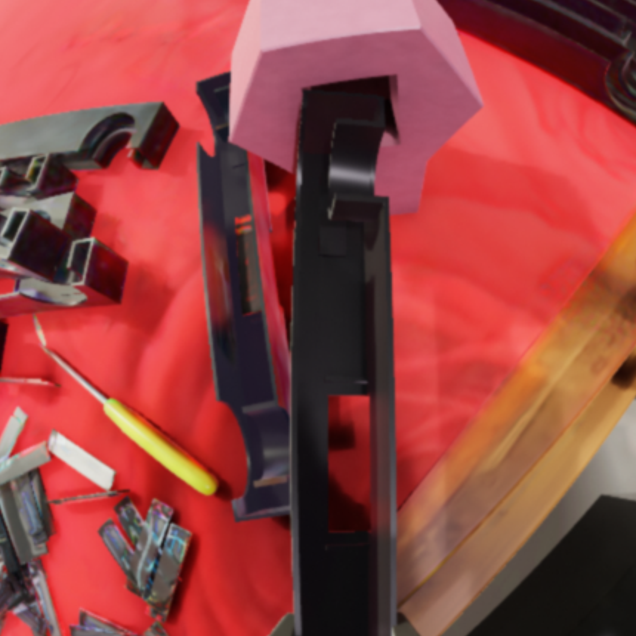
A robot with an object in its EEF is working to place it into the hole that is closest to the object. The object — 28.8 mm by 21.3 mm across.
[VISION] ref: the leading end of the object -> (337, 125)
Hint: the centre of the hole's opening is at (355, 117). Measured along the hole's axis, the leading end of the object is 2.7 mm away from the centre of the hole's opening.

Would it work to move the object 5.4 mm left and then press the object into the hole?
No. That move goes the wrong way. Tilt the object's back end 6 degrees right, pivoting on its leading end. Turn it 14 degrees counterclockwise, as seen from its back end. Move the object 5.4 mm right. Then push it straight in.
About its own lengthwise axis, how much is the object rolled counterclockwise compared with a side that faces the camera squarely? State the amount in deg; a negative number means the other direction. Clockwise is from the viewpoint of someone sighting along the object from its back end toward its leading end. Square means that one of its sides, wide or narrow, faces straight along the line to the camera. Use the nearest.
-6
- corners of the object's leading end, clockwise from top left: (302, 89), (383, 96), (365, 156), (298, 152)
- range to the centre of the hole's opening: 14.8 cm
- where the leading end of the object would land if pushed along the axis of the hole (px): (336, 118)
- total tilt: 6 degrees
